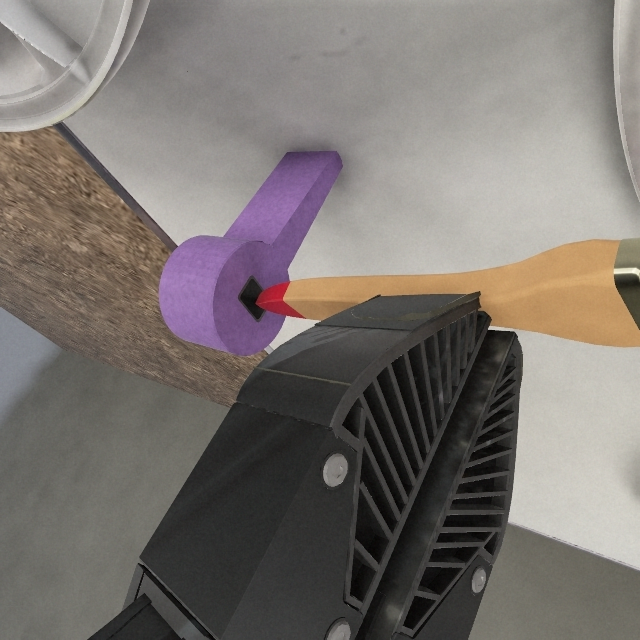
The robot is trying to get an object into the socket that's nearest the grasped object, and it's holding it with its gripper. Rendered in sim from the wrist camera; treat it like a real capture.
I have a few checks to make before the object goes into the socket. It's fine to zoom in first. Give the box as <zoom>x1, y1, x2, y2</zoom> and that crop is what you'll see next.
<zoom>210, 220, 370, 380</zoom>
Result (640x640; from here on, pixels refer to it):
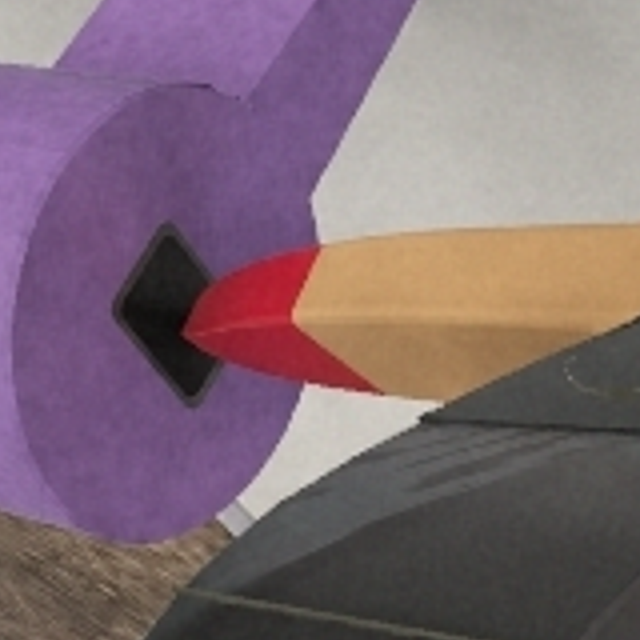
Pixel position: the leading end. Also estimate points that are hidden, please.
(203, 323)
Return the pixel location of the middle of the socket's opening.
(180, 317)
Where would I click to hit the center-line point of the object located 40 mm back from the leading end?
(559, 320)
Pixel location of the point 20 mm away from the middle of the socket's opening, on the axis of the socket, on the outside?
(382, 356)
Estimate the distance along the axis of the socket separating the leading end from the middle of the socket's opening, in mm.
2.5 mm
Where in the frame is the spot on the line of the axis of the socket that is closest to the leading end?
(204, 322)
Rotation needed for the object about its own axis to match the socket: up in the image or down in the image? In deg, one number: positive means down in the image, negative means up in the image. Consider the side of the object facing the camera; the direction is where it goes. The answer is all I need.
-6
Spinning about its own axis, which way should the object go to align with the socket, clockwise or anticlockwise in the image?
It should go clockwise.
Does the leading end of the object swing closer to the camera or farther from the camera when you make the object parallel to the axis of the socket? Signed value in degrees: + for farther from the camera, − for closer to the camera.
-16
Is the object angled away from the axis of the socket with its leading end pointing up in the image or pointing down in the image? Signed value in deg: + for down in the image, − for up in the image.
+6
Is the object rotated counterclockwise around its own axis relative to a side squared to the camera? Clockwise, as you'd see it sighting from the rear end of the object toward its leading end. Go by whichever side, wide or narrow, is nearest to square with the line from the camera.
No
